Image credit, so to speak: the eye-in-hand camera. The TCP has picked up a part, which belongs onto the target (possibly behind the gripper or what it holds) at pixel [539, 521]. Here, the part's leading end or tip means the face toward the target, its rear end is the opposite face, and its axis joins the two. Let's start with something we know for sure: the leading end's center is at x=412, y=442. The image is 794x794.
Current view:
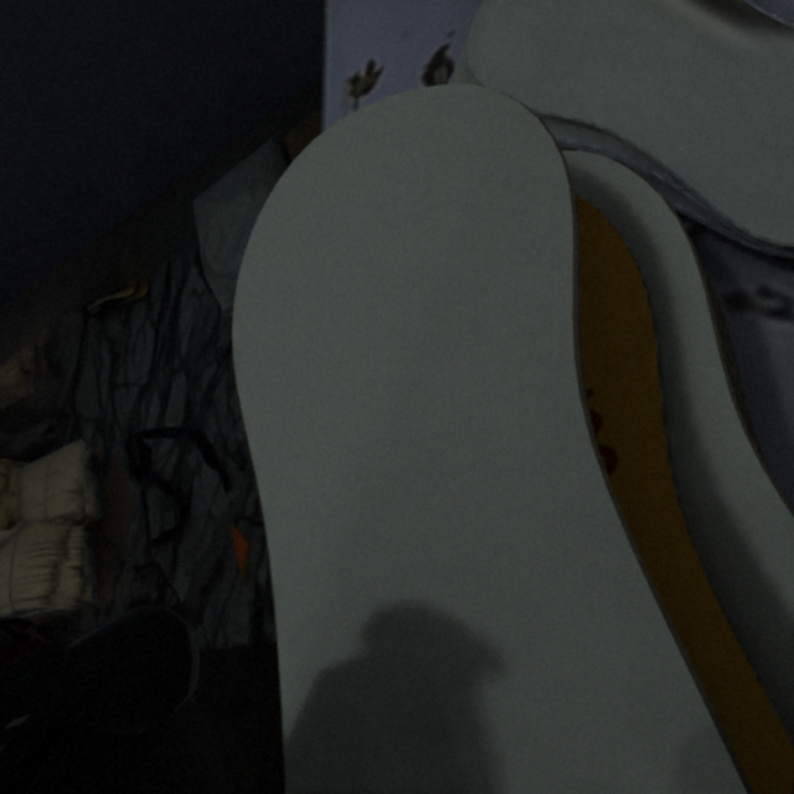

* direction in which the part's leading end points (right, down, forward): [0.39, 0.51, 0.76]

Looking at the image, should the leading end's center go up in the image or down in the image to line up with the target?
down

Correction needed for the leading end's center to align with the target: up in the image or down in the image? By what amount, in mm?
down, 3 mm
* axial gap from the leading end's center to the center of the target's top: 52 mm

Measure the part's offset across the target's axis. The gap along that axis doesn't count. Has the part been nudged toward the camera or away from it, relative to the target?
Away from it
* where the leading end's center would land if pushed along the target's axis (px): x=528, y=501

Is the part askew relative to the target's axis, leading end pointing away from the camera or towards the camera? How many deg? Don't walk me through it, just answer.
away, 1.4°

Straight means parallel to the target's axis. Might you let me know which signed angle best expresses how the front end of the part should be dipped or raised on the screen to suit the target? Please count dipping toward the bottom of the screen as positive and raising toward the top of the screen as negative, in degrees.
-13.9°
